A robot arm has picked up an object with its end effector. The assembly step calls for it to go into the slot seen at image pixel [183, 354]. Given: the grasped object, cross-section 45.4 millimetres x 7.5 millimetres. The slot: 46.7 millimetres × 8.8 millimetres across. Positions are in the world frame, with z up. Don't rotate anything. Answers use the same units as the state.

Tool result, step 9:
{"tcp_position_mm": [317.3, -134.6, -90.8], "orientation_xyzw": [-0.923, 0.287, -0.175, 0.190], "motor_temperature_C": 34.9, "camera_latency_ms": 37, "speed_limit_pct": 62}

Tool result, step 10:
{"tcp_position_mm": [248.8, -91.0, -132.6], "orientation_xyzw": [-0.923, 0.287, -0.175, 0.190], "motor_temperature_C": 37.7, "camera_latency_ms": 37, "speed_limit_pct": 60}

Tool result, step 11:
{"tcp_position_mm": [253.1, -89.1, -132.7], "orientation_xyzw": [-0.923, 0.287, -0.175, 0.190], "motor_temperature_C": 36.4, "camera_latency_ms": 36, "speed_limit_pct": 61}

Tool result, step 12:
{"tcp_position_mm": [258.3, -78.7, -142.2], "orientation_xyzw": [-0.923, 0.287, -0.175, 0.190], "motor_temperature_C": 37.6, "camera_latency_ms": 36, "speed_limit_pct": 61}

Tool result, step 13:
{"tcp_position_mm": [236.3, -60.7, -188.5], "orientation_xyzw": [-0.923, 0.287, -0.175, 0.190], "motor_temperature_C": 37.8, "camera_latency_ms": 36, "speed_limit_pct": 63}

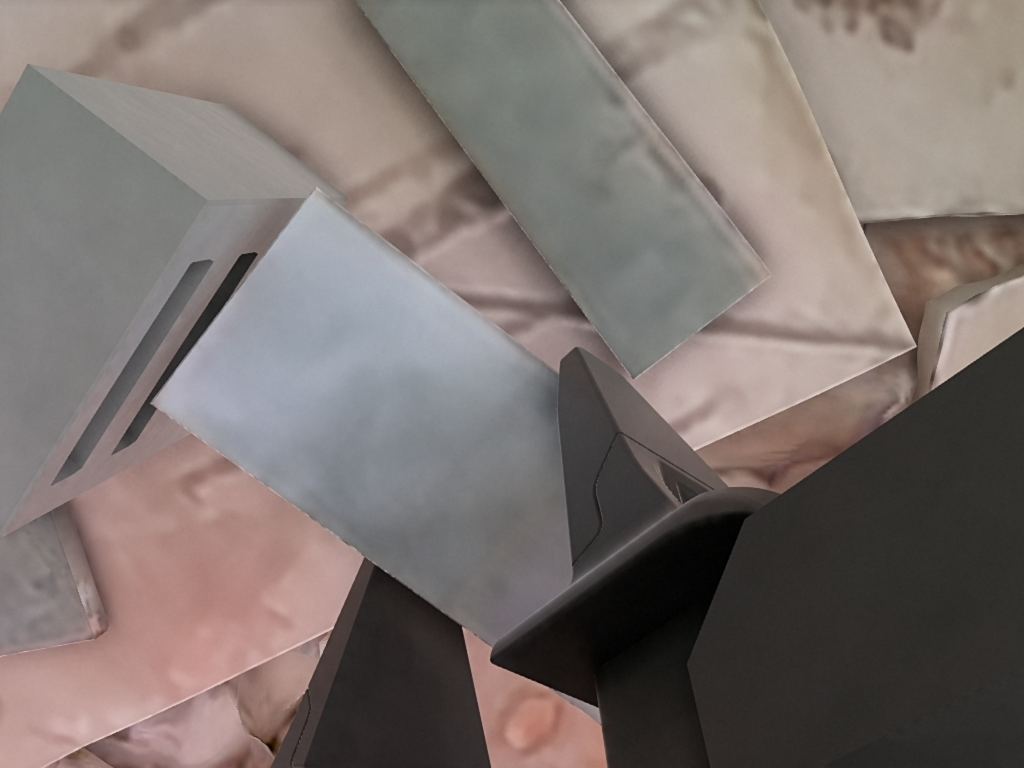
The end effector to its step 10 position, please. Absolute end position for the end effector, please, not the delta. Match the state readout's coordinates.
[248.8, -91.0, -132.6]
